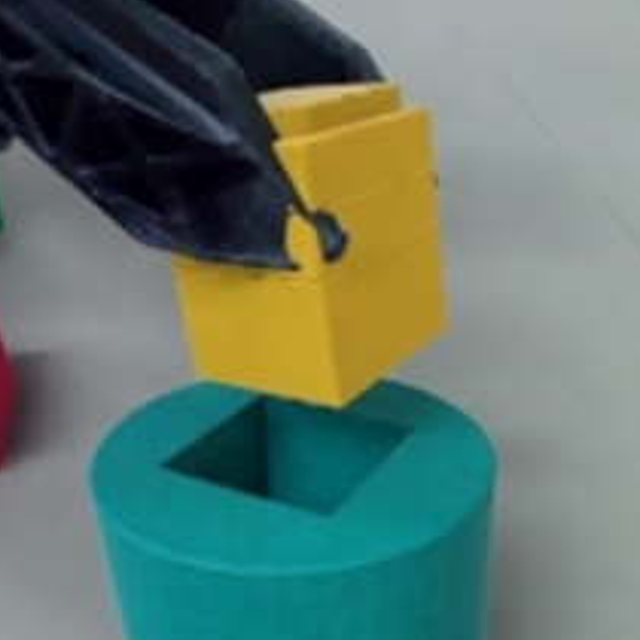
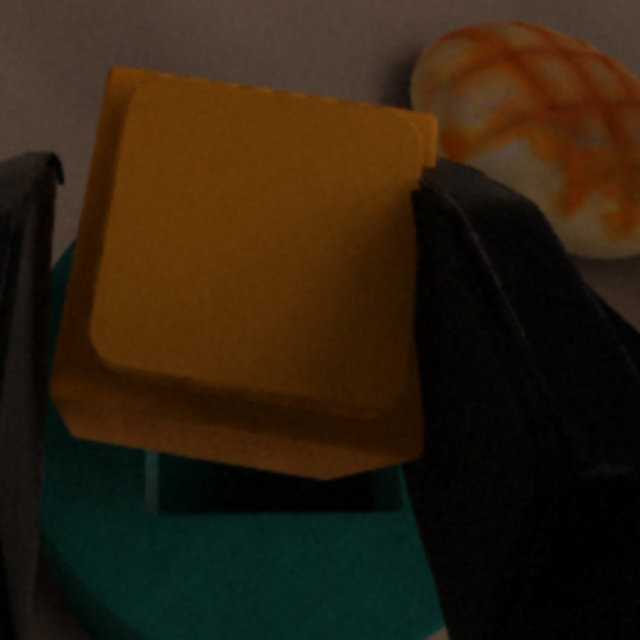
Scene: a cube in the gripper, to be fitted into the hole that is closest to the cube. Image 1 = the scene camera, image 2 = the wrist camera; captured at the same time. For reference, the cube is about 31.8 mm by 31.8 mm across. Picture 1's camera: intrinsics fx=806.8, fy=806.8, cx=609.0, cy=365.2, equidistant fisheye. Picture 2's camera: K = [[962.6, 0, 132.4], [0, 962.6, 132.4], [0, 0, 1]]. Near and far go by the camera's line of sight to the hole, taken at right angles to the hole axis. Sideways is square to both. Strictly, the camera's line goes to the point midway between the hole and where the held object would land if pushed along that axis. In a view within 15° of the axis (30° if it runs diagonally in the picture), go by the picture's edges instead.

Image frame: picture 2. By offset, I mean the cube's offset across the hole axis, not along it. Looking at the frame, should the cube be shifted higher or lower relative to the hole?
Lower
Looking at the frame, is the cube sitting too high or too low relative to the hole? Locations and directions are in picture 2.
Too high
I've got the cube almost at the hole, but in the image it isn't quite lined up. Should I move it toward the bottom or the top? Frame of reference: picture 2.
bottom
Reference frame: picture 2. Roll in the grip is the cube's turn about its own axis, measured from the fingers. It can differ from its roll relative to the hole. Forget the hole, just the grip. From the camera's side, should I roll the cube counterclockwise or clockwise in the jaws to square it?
counterclockwise
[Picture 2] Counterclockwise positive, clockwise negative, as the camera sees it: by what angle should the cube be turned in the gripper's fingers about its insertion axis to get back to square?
9°
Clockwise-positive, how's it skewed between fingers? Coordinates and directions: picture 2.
+9°
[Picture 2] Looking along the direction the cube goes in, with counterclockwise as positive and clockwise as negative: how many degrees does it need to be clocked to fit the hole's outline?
9°
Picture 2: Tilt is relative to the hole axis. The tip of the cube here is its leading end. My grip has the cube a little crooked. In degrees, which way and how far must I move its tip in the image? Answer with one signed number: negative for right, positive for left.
-6°
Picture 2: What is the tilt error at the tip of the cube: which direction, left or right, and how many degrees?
Left, 6°
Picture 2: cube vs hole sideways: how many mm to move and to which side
6.4 mm, right
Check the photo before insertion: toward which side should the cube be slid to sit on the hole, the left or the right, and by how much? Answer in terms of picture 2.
The right, 6.4 mm
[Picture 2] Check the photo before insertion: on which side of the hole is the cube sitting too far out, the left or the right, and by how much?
The left, 6.4 mm
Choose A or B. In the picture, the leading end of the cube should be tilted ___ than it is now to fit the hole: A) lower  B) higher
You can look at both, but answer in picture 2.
A
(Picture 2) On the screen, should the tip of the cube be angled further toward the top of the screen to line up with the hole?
No
